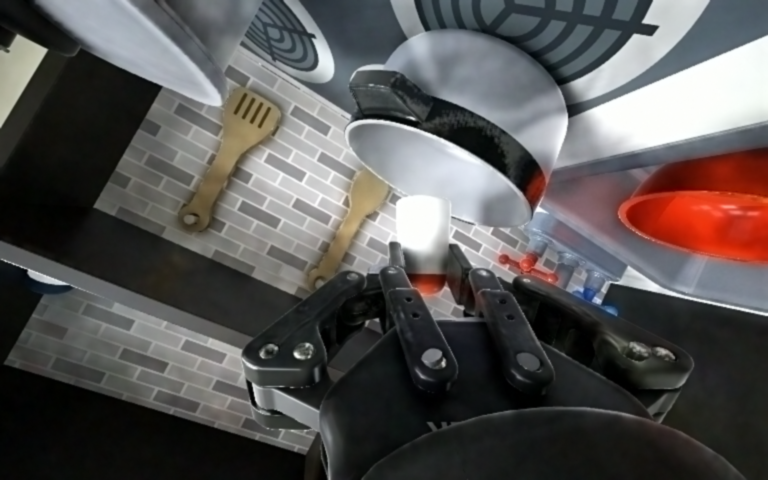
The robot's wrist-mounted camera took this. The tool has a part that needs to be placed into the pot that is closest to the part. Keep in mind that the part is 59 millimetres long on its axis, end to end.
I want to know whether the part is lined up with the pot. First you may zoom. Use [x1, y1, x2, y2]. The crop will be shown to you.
[210, 0, 590, 380]
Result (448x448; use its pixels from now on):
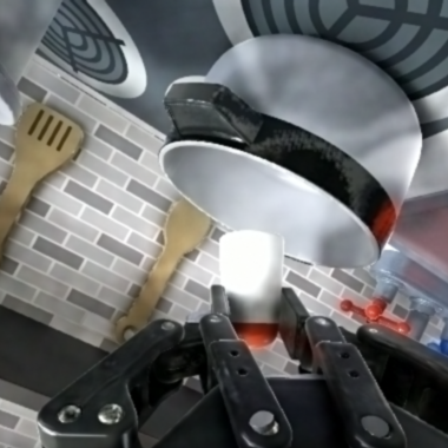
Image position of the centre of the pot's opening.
[260, 216]
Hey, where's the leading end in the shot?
[251, 237]
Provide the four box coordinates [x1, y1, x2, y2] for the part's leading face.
[220, 228, 283, 244]
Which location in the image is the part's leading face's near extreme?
[255, 228]
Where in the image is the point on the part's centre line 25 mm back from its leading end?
[251, 283]
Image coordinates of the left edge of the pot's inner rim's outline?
[164, 169]
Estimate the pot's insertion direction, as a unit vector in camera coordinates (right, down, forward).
[0.46, -0.89, 0.04]
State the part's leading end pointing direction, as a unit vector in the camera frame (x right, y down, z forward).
[0.03, -0.99, 0.11]
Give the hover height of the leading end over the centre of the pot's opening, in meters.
0.0126
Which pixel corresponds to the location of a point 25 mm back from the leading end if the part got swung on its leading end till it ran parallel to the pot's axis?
[230, 278]
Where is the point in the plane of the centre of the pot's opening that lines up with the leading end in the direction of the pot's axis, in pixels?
[261, 217]
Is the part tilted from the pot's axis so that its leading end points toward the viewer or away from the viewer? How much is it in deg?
3 deg away
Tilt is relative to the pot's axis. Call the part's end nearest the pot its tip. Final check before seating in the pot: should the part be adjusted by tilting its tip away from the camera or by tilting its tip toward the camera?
It should be adjusted by tilting its tip 3° toward the camera.
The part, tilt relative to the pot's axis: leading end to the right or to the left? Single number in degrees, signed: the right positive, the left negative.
-26
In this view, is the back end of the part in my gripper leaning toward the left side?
No
